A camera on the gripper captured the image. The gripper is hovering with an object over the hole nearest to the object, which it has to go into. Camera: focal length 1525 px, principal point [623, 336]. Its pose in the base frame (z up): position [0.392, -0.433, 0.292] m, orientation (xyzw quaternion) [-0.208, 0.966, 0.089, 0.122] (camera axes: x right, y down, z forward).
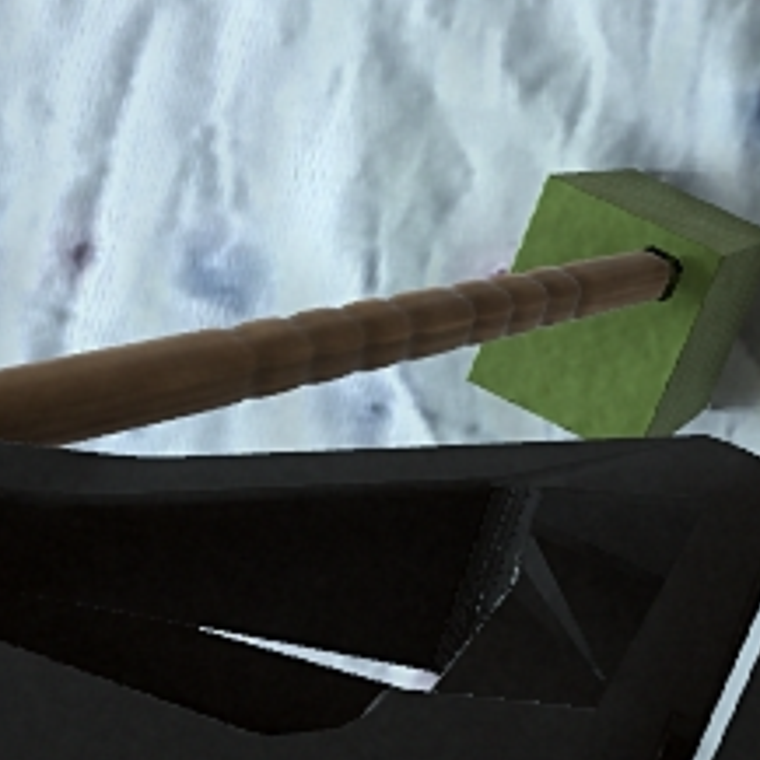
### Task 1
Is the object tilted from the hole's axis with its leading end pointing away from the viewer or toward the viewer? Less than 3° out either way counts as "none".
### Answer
Toward

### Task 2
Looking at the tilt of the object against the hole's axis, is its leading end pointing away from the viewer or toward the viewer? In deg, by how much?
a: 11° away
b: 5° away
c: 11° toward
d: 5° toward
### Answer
c

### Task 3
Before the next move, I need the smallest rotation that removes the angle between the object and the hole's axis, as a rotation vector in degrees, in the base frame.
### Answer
[6, -10, 0]

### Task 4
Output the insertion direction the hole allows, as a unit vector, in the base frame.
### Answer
[0.00, 0.00, -1.00]

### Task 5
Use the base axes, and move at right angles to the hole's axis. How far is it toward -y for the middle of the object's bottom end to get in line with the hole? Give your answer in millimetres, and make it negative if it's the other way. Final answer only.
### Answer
0

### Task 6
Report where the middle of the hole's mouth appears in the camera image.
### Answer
[655, 273]

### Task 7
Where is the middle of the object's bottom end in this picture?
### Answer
[649, 274]

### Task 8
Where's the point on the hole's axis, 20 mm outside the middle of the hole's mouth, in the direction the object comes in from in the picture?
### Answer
[621, 285]

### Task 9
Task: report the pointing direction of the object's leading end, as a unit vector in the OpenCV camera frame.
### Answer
[0.46, -0.13, 0.88]

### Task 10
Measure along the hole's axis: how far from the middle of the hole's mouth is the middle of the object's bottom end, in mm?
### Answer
3 mm

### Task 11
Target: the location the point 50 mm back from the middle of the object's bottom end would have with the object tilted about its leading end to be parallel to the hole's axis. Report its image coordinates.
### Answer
[547, 307]
